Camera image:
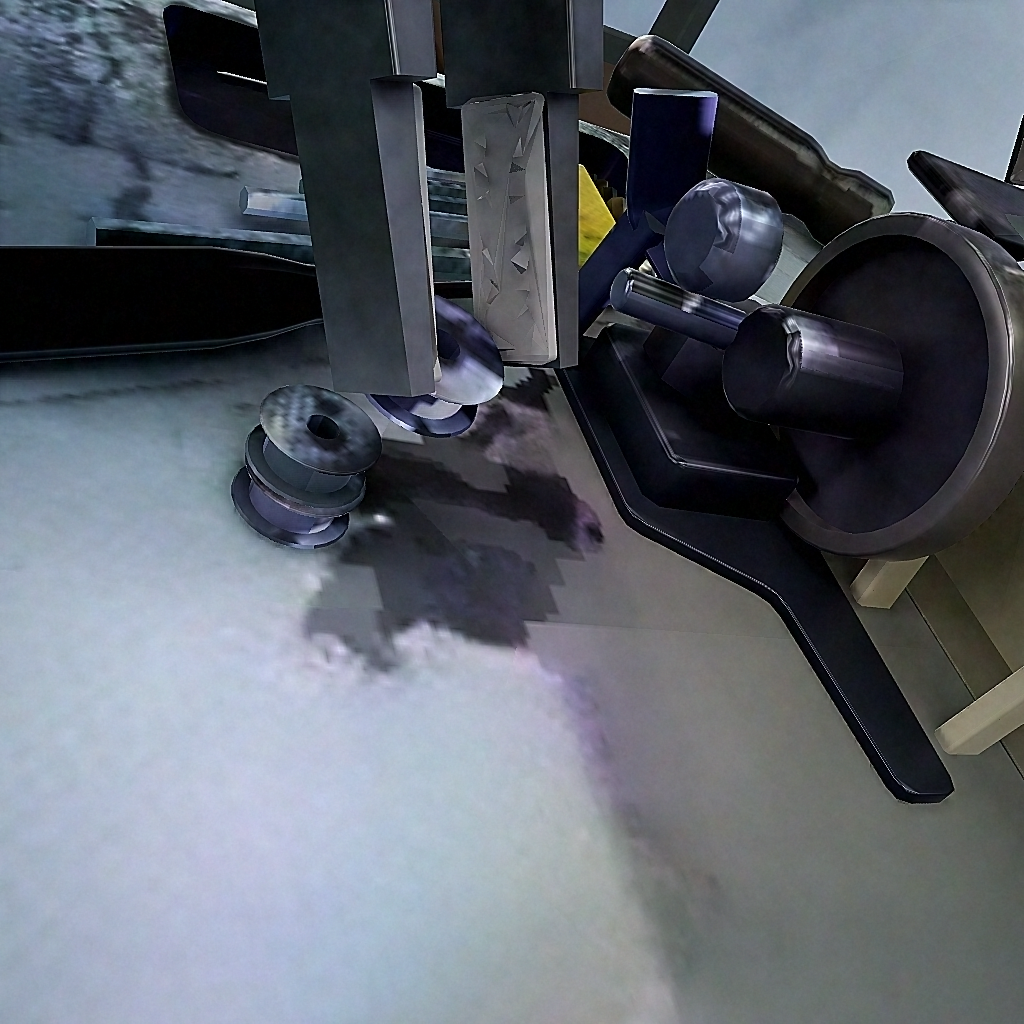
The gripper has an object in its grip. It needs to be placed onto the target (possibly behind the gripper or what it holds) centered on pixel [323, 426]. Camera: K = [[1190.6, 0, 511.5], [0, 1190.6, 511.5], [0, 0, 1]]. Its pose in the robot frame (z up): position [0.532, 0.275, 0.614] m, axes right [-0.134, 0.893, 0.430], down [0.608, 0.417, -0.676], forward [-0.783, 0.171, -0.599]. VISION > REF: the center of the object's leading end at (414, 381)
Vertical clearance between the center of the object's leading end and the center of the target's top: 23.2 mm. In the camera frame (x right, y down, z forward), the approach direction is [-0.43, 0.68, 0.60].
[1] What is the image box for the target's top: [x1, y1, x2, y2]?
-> [260, 383, 383, 473]
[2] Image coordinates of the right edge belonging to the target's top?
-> (381, 455)
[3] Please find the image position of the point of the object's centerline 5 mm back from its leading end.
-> (429, 361)
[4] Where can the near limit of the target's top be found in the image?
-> (303, 463)
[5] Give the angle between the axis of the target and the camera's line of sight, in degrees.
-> 52.5 deg
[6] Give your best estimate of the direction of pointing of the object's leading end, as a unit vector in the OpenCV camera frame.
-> [-0.52, 0.55, 0.65]
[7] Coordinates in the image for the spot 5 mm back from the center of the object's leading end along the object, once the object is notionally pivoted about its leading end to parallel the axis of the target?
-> (426, 357)
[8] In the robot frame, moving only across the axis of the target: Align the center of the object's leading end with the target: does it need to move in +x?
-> No
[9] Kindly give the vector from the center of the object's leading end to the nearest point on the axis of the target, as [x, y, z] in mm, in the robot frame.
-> [-10.3, -9.6, 0.0]
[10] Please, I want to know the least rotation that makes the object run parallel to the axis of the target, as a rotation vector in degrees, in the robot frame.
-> [7, -6, 0]
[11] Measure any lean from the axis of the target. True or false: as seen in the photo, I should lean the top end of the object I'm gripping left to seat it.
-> True
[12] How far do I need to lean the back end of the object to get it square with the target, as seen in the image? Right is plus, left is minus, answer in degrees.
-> -7.3°
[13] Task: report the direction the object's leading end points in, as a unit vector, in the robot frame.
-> [-0.10, -0.12, -0.99]
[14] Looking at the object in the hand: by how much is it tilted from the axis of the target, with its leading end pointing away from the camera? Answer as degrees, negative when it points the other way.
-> 5.5
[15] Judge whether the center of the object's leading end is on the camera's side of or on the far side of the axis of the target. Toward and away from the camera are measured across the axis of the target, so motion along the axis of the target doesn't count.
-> Camera's side
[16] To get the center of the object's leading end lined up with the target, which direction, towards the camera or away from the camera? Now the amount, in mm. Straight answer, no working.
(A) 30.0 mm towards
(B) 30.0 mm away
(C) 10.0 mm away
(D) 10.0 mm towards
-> C
